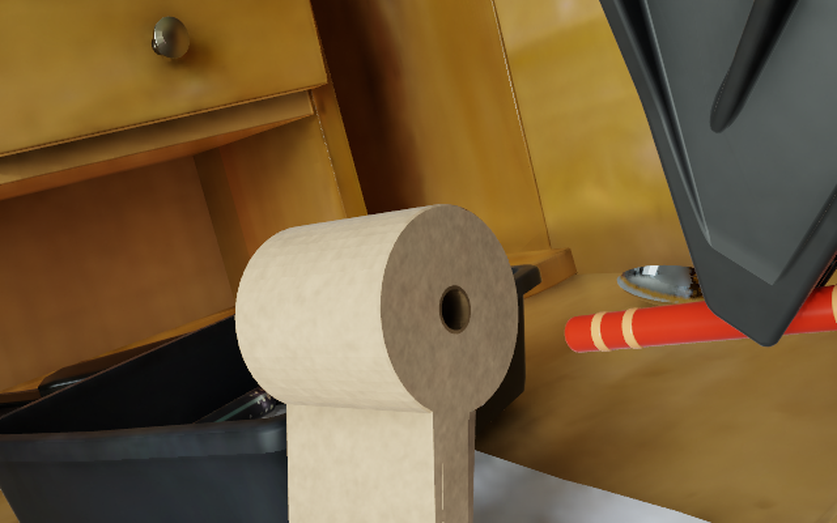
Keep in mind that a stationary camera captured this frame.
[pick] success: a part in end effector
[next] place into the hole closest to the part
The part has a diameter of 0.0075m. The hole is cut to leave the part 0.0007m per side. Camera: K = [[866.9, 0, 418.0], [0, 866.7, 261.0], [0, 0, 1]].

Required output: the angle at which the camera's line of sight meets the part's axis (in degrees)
55.3°
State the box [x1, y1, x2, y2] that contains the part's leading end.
[561, 316, 582, 352]
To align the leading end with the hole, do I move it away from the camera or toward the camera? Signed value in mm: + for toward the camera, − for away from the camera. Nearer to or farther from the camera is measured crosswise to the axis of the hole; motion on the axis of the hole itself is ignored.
+3
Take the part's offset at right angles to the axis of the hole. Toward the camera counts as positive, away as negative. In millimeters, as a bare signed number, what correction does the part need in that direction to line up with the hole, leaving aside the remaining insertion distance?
3
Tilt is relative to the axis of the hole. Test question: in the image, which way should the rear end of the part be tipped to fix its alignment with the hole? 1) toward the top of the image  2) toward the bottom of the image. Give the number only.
2
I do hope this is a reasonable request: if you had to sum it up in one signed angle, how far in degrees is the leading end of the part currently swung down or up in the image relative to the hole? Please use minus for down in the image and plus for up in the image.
-4.1°
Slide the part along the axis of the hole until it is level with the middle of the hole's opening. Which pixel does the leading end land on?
[464, 336]
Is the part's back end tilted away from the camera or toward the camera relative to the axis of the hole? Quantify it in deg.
toward, 1.4°
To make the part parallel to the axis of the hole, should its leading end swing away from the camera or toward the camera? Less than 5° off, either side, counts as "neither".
neither
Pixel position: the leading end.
[572, 334]
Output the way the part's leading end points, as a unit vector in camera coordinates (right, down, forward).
[-0.71, 0.14, 0.69]
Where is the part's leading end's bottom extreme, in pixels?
[574, 353]
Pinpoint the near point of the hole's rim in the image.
[441, 309]
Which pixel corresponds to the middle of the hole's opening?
[455, 309]
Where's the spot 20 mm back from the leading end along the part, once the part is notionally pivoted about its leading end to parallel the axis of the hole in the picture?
[665, 333]
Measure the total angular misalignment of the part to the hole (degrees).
4.3°
